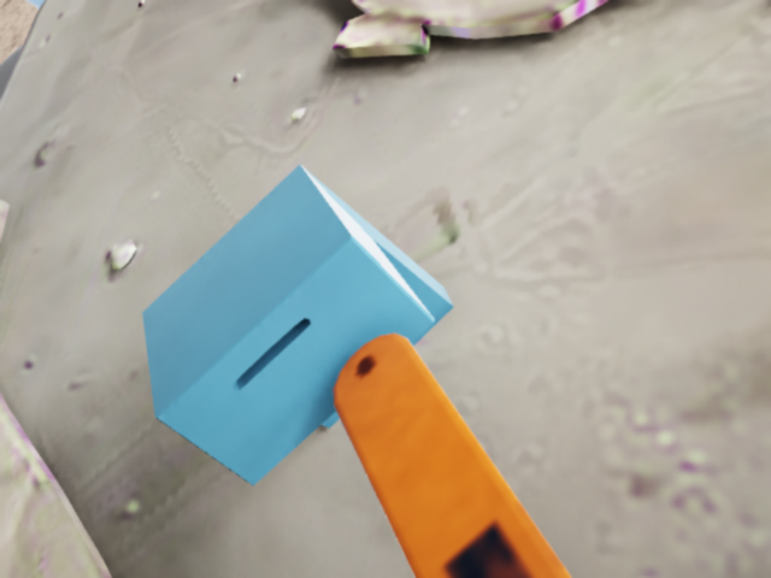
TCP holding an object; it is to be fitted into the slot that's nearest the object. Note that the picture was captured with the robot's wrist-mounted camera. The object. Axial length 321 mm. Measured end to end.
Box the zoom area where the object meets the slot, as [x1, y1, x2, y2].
[200, 190, 560, 550]
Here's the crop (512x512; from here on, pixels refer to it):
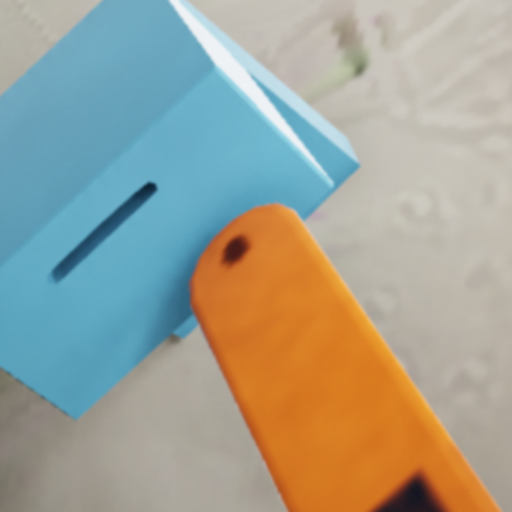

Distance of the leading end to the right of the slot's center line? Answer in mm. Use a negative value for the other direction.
12.0

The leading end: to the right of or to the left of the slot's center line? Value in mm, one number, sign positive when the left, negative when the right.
-12.0
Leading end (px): (225, 229)
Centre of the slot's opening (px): (101, 233)
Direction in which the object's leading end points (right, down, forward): [-0.31, -0.44, 0.85]
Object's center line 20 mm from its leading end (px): (285, 336)
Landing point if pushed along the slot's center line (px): (221, 222)

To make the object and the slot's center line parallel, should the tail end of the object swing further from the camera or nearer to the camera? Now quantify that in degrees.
Nearer, 1°

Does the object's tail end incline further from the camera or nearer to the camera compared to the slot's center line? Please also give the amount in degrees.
Further, 1°
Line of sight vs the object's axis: 35°
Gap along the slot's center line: 1.6 mm
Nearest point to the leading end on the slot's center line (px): (103, 240)

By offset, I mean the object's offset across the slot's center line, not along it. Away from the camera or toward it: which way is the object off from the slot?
away

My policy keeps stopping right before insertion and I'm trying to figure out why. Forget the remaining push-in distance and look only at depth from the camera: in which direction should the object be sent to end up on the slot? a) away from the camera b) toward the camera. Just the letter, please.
b
